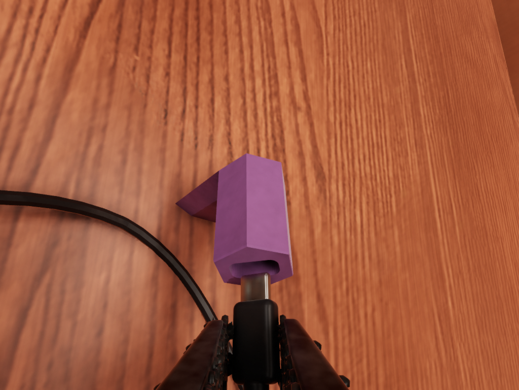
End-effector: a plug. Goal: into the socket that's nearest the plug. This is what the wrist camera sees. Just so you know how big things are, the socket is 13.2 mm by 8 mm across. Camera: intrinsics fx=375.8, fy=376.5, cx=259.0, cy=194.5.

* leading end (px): (255, 274)
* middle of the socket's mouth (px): (254, 269)
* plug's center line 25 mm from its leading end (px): (256, 379)
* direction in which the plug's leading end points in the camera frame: [-0.01, -0.88, 0.47]
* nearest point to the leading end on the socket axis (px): (254, 274)
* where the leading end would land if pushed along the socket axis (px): (255, 269)
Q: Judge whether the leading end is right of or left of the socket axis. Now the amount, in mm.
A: 0 mm
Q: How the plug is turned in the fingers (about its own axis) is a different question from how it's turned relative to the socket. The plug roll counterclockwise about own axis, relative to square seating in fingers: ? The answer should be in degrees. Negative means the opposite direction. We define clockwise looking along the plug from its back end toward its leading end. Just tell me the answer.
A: 25
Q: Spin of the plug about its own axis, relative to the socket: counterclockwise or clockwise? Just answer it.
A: counterclockwise
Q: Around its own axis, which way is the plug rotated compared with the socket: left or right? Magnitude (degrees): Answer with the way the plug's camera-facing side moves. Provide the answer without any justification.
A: left, 16°
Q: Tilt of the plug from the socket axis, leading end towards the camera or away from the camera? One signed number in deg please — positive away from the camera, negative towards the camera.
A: -13
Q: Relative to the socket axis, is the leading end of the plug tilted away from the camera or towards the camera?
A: towards
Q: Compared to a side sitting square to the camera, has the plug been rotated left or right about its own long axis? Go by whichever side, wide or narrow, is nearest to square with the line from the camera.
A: left
